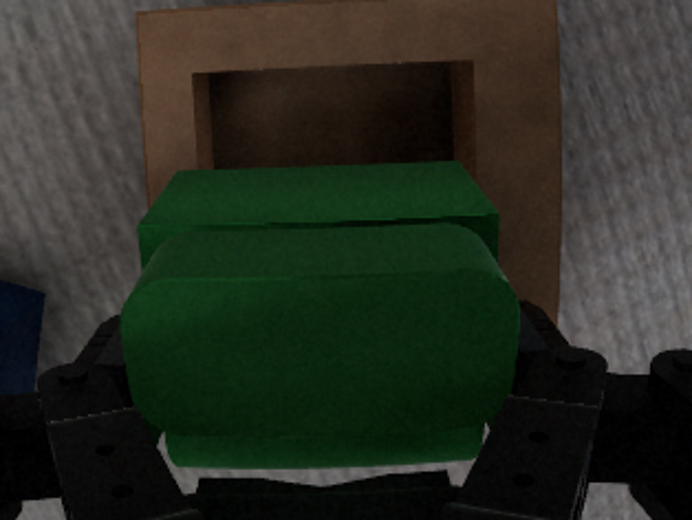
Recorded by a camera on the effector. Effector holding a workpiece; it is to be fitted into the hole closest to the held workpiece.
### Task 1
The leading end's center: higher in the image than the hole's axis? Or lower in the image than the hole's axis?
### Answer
Lower
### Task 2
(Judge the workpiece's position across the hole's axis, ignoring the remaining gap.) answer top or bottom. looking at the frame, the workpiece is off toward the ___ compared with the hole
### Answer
bottom
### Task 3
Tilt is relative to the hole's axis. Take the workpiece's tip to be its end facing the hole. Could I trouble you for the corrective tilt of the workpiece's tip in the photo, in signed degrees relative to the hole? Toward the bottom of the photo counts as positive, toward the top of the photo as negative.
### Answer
+7°
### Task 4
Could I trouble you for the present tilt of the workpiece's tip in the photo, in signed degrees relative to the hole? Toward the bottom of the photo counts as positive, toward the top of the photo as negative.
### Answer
-7°
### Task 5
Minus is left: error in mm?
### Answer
-4.2 mm
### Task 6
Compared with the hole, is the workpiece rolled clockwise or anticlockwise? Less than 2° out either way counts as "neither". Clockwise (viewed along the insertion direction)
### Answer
neither
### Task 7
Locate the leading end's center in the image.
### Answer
(321, 296)
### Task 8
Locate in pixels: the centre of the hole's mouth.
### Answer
(339, 206)
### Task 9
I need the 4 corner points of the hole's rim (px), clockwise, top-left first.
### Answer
(191, 73), (473, 59), (476, 327), (210, 341)
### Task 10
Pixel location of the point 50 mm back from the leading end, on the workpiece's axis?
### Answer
(323, 420)
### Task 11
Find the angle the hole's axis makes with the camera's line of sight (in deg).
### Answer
11°
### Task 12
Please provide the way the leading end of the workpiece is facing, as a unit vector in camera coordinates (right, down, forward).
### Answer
[0.05, -0.19, 0.98]
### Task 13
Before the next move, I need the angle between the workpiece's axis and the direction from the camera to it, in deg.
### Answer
25°
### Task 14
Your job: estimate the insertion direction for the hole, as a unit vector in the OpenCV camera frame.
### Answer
[0.03, -0.07, 1.00]
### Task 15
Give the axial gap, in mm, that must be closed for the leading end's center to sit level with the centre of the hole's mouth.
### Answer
Hard to tell from nearly end-on: roughly 0 to 16 mm. A look from the side would help.
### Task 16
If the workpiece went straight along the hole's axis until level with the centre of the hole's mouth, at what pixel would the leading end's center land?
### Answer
(321, 286)
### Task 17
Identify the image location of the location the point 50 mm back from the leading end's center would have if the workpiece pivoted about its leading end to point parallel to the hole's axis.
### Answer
(327, 390)
